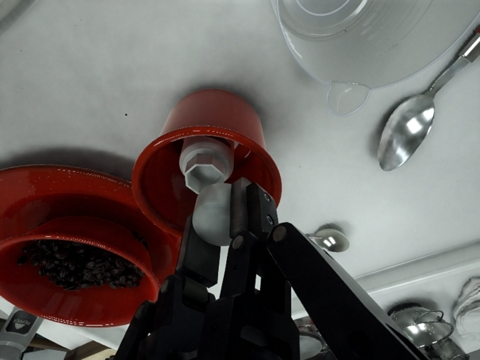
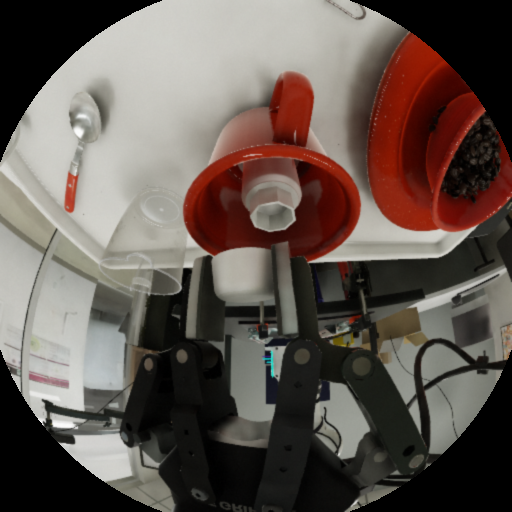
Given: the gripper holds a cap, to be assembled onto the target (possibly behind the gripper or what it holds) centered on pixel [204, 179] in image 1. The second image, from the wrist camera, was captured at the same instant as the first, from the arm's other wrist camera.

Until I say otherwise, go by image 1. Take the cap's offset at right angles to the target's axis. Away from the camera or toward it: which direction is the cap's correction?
Away from the camera.
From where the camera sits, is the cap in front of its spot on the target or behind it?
in front
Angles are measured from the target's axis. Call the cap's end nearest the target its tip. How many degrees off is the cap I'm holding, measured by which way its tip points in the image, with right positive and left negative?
7.4°
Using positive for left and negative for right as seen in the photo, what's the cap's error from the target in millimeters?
-13.2 mm
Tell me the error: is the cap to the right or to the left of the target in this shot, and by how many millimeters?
To the right, 13.2 millimeters
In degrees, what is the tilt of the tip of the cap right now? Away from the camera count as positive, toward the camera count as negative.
+3.9°
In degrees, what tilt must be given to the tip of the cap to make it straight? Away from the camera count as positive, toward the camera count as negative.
-3.9°
